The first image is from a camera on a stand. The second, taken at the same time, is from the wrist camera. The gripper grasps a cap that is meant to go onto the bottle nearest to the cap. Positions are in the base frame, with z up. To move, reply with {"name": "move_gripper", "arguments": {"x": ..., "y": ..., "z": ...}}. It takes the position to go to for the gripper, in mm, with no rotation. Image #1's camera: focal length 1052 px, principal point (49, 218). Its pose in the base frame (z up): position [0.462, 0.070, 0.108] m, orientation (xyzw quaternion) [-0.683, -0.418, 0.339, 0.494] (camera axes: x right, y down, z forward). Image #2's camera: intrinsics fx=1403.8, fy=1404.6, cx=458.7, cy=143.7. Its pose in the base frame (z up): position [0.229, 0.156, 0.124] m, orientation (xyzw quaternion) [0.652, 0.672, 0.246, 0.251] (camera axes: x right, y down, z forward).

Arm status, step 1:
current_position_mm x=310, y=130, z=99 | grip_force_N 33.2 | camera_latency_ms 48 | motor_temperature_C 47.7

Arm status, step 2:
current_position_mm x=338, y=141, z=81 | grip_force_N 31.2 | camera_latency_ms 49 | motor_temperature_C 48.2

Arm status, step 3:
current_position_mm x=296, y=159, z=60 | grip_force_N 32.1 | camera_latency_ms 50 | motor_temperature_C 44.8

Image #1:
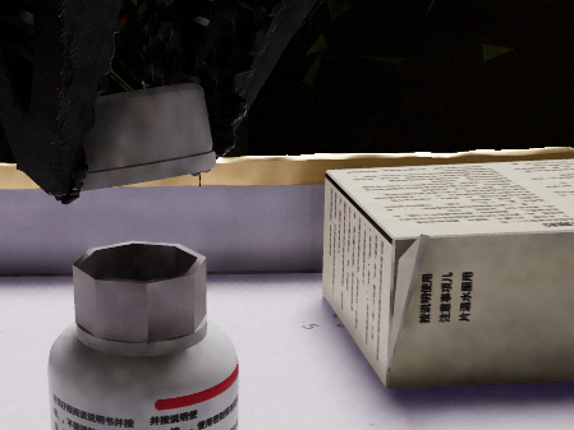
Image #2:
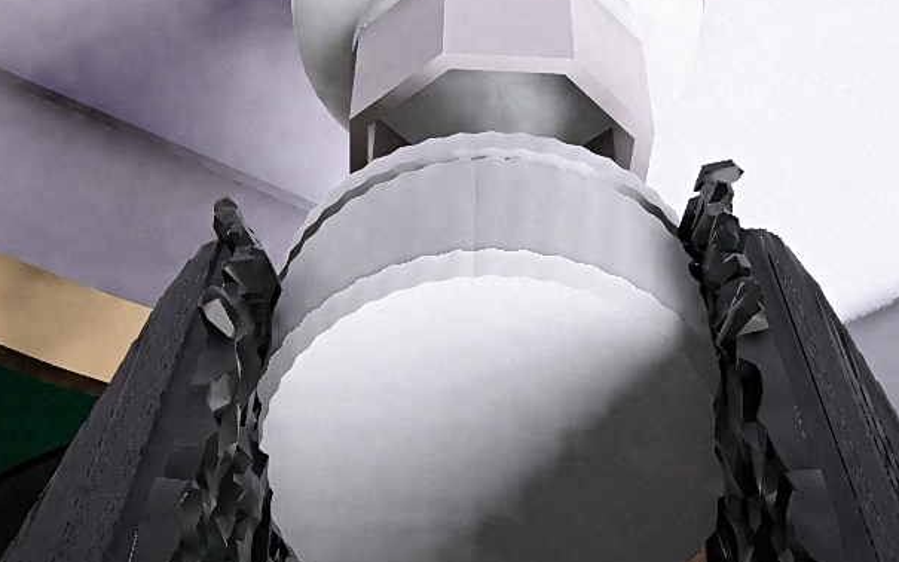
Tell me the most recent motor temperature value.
44.8 C
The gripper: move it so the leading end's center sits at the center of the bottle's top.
{"name": "move_gripper", "arguments": {"x": 296, "y": 159, "z": 45}}
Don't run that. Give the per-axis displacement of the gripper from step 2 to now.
x=-42, y=18, z=-21
